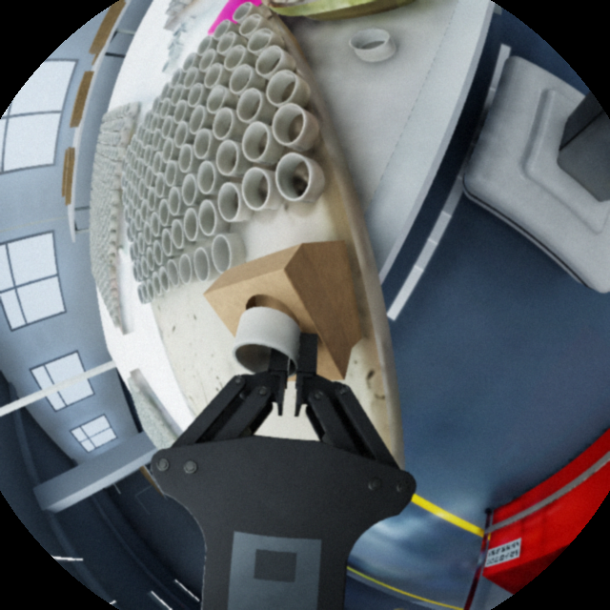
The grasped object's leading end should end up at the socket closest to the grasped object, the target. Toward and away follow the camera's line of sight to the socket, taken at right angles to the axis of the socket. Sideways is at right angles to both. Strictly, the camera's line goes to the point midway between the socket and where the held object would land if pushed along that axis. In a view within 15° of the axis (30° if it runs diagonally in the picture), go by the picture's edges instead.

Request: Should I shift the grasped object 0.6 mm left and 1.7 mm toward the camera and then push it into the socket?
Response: Not yet. That move goes the wrong way. Tilt the grasped object's rear end 16.3 degrees left and 2.5 degrees toward the camera, pivoting on its leading end. Shift the grasped object 0.6 mm left and 1.7 mm away from the camera. Then push it straight in.
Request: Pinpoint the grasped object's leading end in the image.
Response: (271, 329)
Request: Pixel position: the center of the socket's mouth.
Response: (273, 323)
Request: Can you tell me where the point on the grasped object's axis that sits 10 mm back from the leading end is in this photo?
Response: (268, 347)
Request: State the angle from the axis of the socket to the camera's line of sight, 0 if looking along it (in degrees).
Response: 50.1
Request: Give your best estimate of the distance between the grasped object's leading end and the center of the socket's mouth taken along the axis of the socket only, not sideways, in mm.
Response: 5.5
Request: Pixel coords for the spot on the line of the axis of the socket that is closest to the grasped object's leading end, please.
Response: (268, 330)
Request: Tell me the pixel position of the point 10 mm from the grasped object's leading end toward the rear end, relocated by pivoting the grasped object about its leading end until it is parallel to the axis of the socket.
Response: (262, 344)
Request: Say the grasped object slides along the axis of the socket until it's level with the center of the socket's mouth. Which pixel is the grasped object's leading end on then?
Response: (275, 321)
